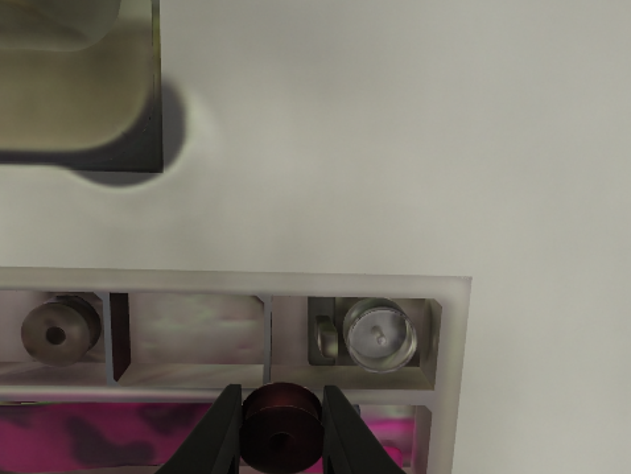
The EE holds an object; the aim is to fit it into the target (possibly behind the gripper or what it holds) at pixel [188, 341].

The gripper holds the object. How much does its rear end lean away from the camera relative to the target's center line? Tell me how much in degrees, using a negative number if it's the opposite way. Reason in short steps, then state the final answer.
If it were straight, the object would be seen about 33° from end-on
It's seen about 44° from end-on
Its rear end leans 44 - 33 = 11° away from the camera, so its leading end points towards the camera
Final answer: 11
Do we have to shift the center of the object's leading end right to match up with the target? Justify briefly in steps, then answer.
Leading end at (281, 415), target at (188, 341)
Gap along the axis ≈ 22.3 mm
Pushed straight in, it lands at (281, 371)
Its miss has a component of 98.0 px right
Scale that way ≈ 3.4 px/mm
Offset = 98.0 / 3.4 = 28.8 mm
Final answer: no
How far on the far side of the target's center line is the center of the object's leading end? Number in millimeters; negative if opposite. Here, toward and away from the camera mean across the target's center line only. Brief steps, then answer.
Leading end at (281, 415), target at (188, 341)
Gap along the axis ≈ 22.3 mm
Pushed straight in, it lands at (281, 371)
Its miss has a component of 9.9 px away from the camera
Scale that way ≈ 3.18 px/mm
Offset = 9.9 / 3.18 = 3.1 mm
Final answer: 3.1
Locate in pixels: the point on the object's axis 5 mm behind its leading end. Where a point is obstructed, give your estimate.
(281, 431)
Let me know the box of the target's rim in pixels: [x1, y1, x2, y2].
[108, 292, 265, 388]
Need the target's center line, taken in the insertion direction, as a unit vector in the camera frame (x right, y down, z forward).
[-0.03, -0.18, 0.98]
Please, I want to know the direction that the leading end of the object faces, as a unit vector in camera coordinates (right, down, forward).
[-0.03, -0.37, 0.93]
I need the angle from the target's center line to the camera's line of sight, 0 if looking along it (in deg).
26 degrees
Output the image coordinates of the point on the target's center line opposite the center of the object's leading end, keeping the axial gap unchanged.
(168, 380)
